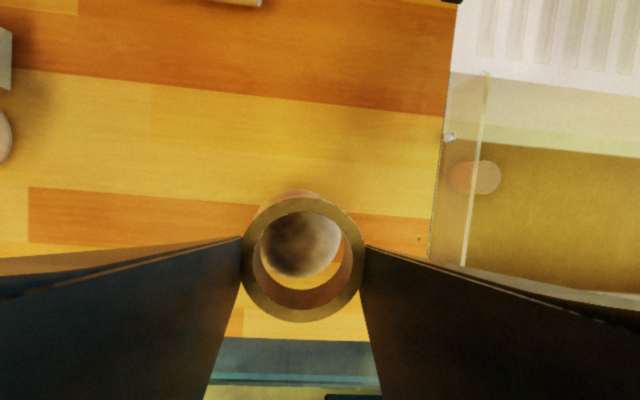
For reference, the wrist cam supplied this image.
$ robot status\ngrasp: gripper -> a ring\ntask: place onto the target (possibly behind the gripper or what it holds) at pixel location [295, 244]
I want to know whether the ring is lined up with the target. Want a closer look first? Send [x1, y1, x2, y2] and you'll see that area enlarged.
[220, 150, 400, 330]
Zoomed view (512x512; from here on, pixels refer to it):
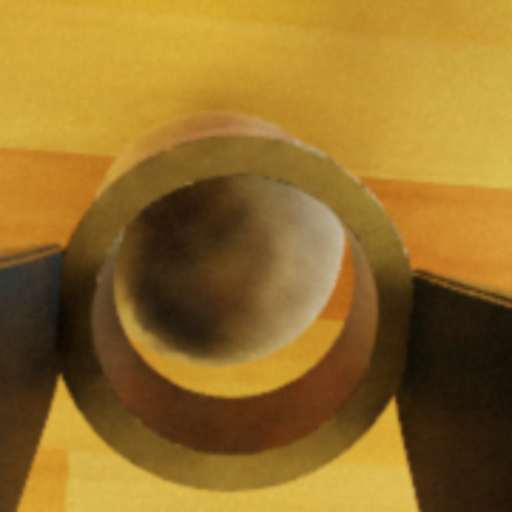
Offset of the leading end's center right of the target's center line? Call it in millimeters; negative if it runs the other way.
3
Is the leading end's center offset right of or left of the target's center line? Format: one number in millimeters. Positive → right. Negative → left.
3
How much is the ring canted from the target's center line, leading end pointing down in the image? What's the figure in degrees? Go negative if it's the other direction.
0
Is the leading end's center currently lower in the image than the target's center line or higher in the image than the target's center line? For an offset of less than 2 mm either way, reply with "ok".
ok
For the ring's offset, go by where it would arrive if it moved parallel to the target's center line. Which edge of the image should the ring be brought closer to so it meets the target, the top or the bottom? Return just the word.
top
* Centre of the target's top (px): [214, 267]
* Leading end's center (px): [235, 280]
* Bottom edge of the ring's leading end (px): [236, 429]
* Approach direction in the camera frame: [-0.07, -0.08, 0.99]
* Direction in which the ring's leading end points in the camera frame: [-0.08, -0.08, 0.99]
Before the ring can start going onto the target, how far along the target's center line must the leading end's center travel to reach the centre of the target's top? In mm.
Hard to tell when looking along the axis: roughly 0 to 7 mm. A look from the side would settle it.
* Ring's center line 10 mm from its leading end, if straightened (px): [235, 303]
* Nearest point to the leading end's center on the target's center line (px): [214, 269]
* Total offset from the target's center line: 3 mm
